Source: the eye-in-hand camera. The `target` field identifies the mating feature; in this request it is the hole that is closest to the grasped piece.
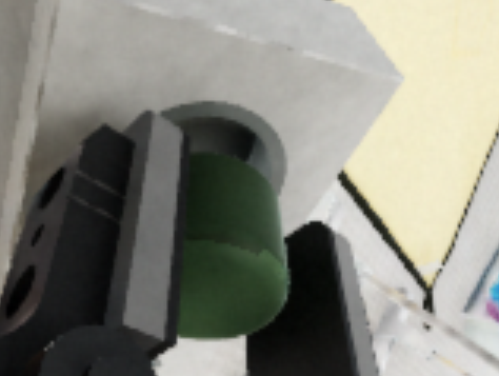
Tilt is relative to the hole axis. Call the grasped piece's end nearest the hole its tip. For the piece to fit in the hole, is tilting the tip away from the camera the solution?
No
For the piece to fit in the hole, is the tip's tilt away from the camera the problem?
Yes
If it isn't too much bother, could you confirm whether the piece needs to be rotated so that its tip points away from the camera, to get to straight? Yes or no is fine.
No
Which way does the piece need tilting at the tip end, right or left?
Left
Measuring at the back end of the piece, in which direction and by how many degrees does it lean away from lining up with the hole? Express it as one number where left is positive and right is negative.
+12°
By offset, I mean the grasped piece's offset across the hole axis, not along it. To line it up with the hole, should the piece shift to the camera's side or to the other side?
the camera's side
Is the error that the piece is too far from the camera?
Yes
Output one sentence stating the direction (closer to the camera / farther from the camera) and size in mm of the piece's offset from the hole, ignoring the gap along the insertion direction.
The piece is 2 mm farther from the camera.
